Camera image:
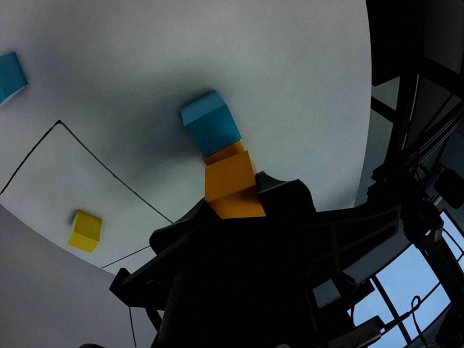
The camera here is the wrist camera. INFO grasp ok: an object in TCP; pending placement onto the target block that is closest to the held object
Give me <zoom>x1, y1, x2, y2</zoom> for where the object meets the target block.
<zoom>160, 60, 310, 210</zoom>
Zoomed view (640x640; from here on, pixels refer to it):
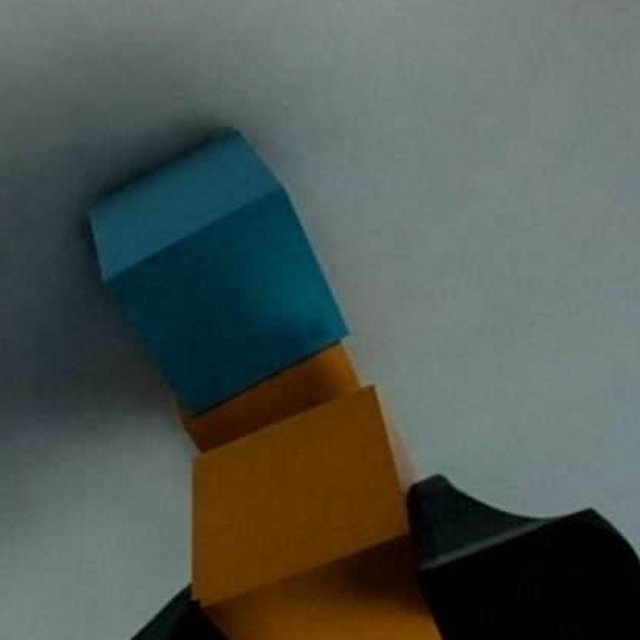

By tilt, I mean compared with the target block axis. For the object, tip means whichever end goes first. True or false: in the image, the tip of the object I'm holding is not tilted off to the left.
True

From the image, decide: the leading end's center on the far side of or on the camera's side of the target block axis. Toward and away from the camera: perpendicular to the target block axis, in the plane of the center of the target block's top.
Camera's side

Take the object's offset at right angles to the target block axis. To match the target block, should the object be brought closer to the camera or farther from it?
Farther

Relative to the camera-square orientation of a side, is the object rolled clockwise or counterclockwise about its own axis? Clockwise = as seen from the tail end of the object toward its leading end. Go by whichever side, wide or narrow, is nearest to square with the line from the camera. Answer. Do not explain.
Counterclockwise

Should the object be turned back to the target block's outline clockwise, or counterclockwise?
clockwise

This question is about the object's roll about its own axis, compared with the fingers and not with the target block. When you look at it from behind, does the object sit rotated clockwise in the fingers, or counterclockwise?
counterclockwise

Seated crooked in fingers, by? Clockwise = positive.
-2°
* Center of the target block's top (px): (293, 442)
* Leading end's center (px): (320, 485)
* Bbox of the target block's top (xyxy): [180, 340, 394, 531]
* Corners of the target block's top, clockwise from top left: (180, 424), (341, 340), (394, 458), (252, 531)
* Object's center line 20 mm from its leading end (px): (330, 555)
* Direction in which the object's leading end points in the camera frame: [-0.09, -0.68, 0.73]
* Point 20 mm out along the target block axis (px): (319, 497)
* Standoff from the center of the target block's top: 23.6 mm
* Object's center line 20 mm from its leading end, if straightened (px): (351, 550)
